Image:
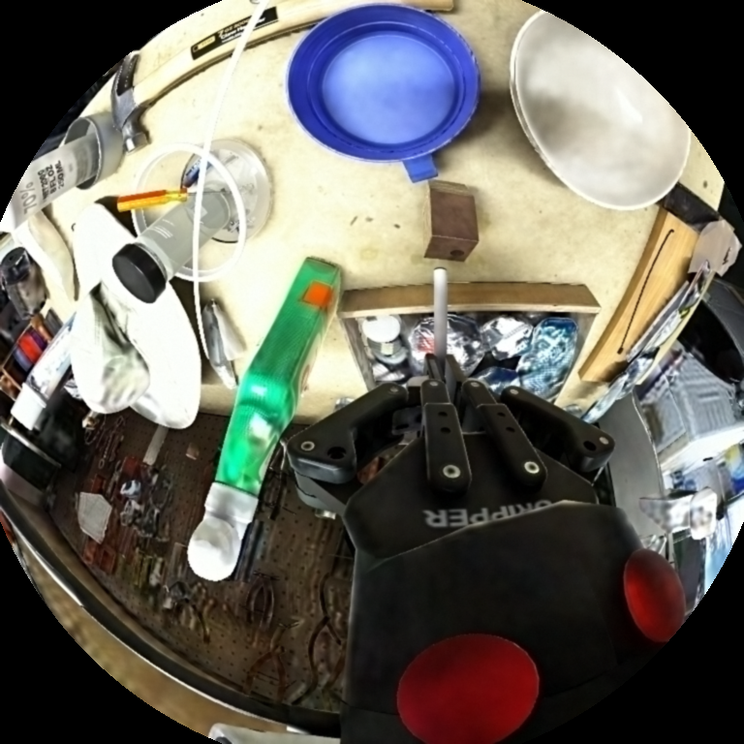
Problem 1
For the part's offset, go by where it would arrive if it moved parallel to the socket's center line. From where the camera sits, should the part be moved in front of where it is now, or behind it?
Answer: behind
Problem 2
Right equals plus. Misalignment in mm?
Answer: -11.2 mm
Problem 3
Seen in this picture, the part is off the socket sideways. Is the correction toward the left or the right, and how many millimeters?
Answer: Toward the right, 11.2 mm
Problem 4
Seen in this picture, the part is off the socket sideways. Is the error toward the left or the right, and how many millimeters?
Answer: Toward the left, 11.2 mm
